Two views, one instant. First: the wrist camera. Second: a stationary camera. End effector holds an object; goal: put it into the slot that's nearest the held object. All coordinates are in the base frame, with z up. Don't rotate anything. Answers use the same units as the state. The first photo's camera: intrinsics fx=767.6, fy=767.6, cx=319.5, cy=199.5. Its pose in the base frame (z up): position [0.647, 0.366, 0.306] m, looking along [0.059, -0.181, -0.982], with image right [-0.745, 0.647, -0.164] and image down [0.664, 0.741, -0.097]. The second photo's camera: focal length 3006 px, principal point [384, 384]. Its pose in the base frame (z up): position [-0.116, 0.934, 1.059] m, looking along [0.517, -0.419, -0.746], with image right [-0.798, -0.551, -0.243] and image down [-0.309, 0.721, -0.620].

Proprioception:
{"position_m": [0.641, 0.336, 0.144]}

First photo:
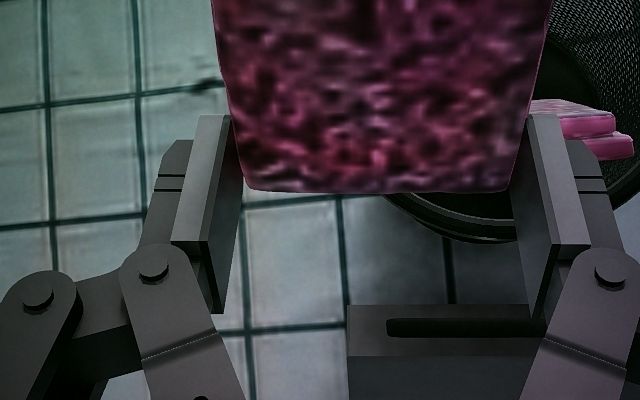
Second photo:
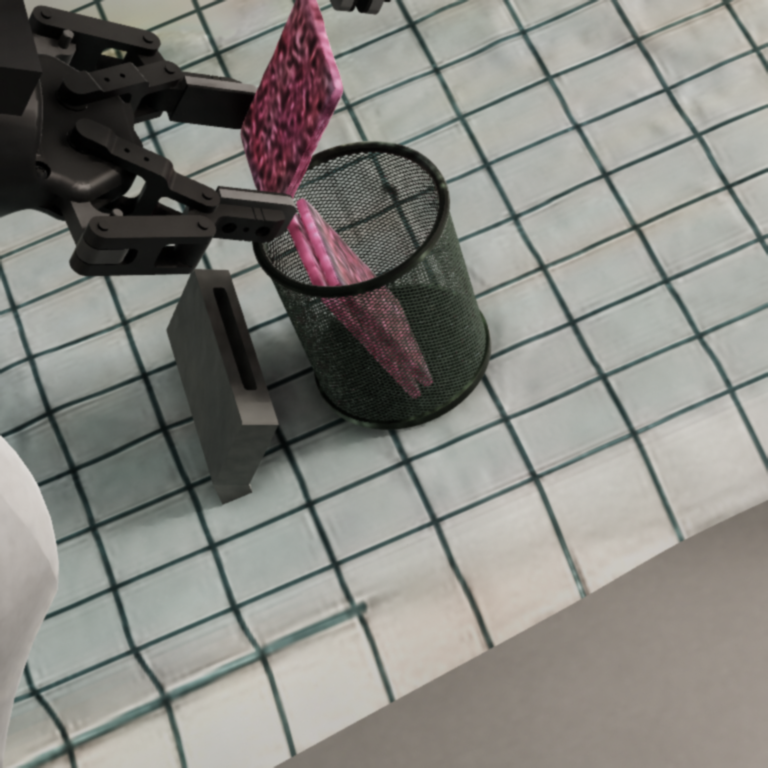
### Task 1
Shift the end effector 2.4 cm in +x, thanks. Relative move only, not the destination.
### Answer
[0.024, 0.000, 0.000]
